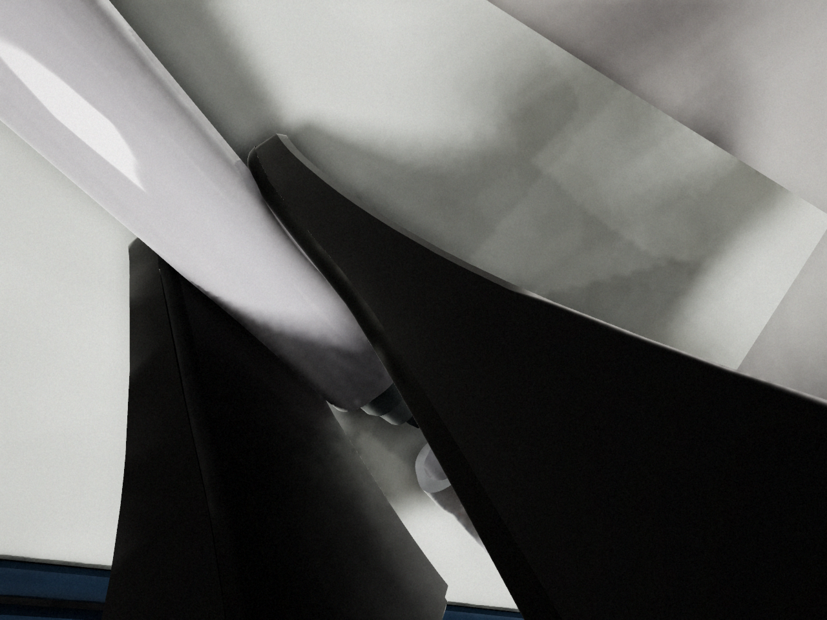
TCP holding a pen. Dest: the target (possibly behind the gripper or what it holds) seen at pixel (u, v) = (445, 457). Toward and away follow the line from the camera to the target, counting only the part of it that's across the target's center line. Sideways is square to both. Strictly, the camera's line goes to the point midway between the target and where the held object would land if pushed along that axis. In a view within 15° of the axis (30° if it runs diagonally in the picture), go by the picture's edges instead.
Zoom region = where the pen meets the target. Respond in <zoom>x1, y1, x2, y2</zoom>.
<zoom>300, 320, 490, 510</zoom>
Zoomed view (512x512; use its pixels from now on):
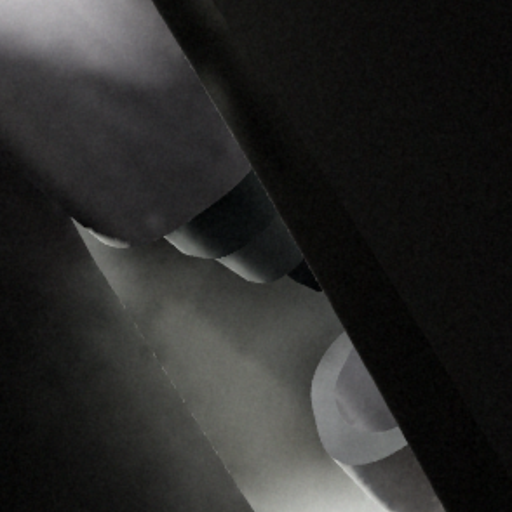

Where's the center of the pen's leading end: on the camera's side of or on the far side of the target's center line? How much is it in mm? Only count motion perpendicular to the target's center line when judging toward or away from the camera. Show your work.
Leading end at (320, 288), target at (392, 369)
Gap along the axis ≈ 8.8 mm
Pushed straight in, it lands at (375, 355)
Its miss has a component of 21.6 px away from the camera
Scale that way ≈ 7.8 px/mm
Offset = 21.6 / 7.8 = 2.8 mm
Answer: Far side, 2.8 mm

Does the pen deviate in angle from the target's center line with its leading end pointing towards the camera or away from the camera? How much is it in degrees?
Away, 15 degrees

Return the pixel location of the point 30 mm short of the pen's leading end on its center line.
(105, 69)

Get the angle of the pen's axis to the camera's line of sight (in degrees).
42 degrees

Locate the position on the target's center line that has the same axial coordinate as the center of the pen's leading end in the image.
(335, 301)
